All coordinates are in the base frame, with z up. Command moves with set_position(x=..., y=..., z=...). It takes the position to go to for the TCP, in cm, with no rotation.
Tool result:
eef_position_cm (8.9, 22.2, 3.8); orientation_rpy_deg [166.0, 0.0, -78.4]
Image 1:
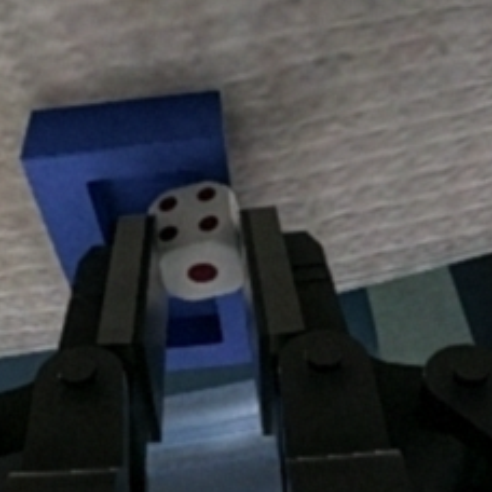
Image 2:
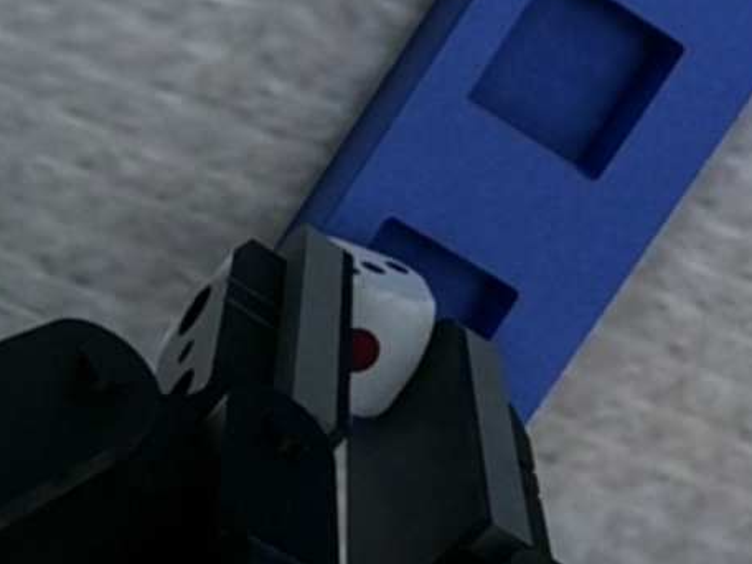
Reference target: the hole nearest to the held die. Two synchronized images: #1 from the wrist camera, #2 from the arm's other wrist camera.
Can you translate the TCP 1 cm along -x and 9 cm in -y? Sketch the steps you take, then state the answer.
Now at (8.9, 22.2, 3.8)
Move by (-1.0, -9.0, 0.0)
x: 8.9 - 1.0 = 7.9
y: 22.2 - 9.0 = 13.2
z: 3.8 + 0.0 = 3.8
So: set_position(x=7.9, y=13.2, z=3.8)
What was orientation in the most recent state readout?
[166.0, 0.0, -78.4]
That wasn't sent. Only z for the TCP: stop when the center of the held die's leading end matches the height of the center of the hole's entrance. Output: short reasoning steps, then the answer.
Now at (8.9, 22.2, 3.8)
Move by (0.0, 0.0, -0.3)
x: 8.9 + 0.0 = 8.9
y: 22.2 + 0.0 = 22.2
z: 3.8 - 0.3 = 3.5
So: set_position(x=8.9, y=22.2, z=3.5)
